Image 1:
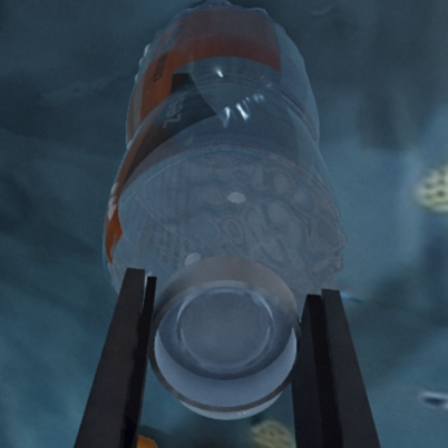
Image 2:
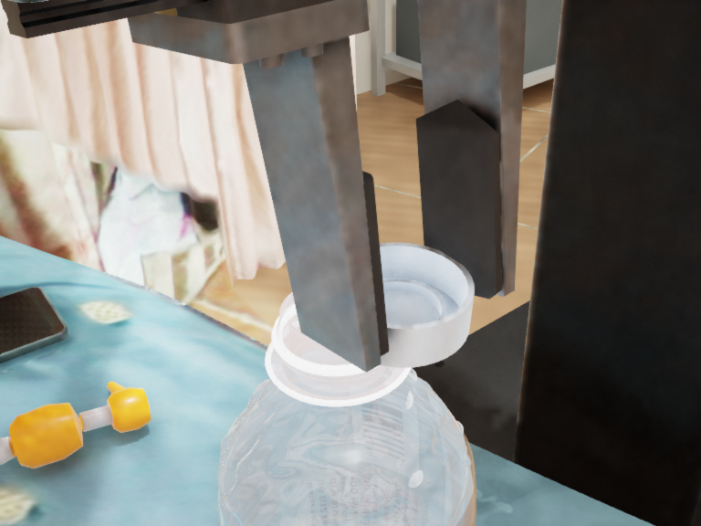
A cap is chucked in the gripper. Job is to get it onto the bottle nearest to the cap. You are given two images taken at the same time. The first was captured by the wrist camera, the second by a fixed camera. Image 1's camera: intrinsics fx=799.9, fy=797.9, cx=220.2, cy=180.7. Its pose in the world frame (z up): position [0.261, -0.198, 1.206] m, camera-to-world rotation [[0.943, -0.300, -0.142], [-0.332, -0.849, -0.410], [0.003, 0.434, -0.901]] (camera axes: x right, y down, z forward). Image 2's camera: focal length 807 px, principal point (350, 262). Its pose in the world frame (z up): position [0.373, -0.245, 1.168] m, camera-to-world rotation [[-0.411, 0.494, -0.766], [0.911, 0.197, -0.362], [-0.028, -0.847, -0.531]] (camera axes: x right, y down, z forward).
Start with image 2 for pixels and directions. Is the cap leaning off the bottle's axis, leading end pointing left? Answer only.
yes
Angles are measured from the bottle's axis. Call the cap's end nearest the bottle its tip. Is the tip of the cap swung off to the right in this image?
No.
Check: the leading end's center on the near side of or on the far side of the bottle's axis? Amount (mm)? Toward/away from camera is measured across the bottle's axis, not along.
near side, 13.4 mm
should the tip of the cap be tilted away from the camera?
no
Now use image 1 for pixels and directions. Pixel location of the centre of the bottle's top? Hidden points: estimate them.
(227, 373)
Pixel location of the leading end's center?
(224, 319)
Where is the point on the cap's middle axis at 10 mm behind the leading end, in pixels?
(225, 343)
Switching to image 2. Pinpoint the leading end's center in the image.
(398, 322)
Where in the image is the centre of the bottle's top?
(337, 309)
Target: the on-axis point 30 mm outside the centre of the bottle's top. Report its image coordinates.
(332, 207)
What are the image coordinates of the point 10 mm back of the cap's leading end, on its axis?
(400, 289)
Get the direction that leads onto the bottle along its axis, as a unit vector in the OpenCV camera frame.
[0.03, 0.85, 0.53]
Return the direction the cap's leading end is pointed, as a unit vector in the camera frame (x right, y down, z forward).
[-0.02, 0.82, 0.57]
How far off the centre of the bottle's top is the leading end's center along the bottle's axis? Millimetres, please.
5.3 mm
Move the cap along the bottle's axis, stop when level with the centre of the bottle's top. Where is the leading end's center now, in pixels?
(398, 340)
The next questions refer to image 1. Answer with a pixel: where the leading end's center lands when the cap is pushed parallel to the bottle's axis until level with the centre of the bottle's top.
(224, 306)
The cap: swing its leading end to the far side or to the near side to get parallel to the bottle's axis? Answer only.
near side
